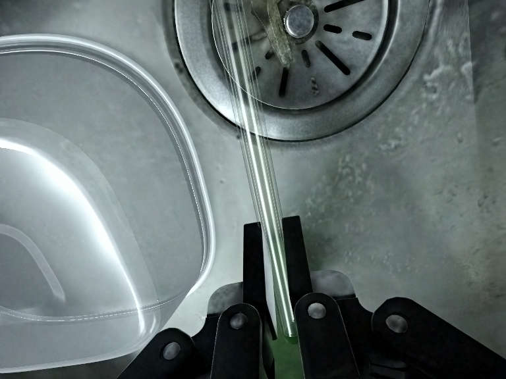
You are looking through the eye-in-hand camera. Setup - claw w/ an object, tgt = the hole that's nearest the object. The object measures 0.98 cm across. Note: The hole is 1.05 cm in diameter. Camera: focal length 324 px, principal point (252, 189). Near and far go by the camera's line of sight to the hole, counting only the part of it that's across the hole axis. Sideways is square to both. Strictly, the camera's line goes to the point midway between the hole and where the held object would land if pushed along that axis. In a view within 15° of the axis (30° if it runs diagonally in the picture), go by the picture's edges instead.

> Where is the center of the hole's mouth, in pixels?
(295, 333)
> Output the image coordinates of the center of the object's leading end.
(292, 328)
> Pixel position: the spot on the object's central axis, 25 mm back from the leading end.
(282, 280)
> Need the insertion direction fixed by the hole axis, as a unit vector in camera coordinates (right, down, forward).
[0.44, 0.78, 0.44]
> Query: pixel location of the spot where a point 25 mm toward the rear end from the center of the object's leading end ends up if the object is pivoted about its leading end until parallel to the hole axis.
(267, 291)
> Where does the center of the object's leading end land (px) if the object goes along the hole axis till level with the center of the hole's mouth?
(294, 332)
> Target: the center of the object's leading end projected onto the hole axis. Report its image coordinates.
(292, 329)
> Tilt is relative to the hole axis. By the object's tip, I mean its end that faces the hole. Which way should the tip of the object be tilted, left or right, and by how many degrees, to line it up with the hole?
Right, 17 degrees
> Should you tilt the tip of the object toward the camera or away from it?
away
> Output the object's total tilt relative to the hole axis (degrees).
17
